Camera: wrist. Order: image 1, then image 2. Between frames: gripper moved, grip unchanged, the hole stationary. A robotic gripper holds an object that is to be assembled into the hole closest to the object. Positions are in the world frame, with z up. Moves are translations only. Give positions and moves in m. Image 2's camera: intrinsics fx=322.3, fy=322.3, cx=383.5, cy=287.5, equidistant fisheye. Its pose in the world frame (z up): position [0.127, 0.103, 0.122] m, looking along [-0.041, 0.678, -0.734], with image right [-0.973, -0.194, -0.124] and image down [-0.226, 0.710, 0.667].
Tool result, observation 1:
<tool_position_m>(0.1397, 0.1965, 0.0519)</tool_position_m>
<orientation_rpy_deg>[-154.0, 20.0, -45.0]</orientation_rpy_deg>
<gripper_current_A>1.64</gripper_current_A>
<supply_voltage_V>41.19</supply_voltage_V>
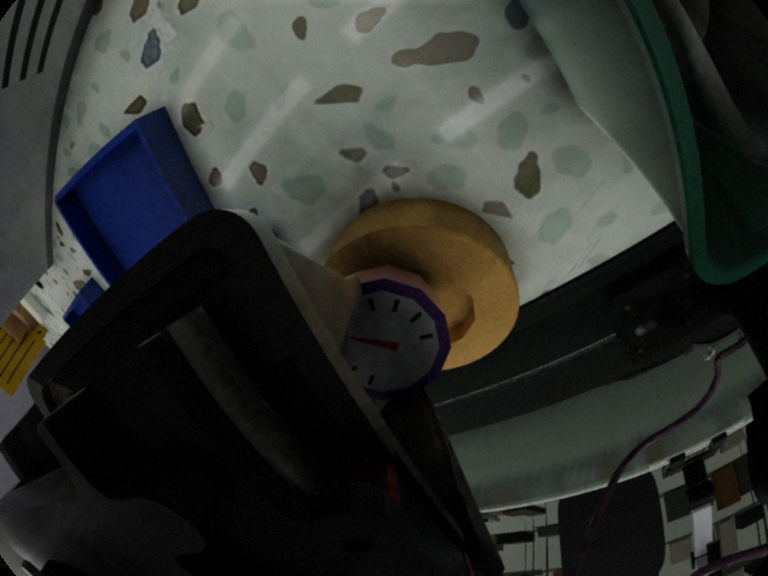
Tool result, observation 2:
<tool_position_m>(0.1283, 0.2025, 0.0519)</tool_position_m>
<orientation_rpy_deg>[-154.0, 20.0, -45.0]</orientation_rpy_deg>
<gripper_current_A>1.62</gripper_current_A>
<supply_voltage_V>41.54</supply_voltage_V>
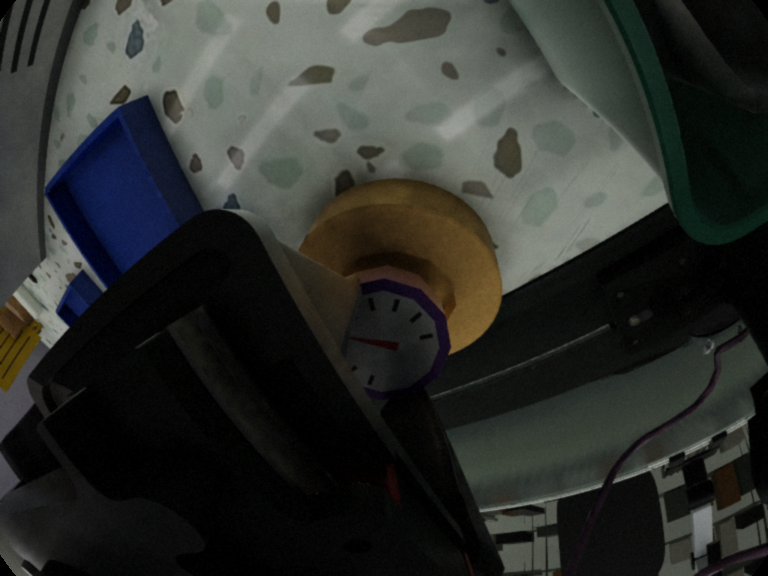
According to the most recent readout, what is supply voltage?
41.54 V

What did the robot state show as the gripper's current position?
(0.1283, 0.2025, 0.0519)

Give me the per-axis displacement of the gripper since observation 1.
(-0.0114, 0.0060, 0.0000)

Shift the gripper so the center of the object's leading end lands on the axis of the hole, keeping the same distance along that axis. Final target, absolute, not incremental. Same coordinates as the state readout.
(0.1261, 0.2020, 0.0519)
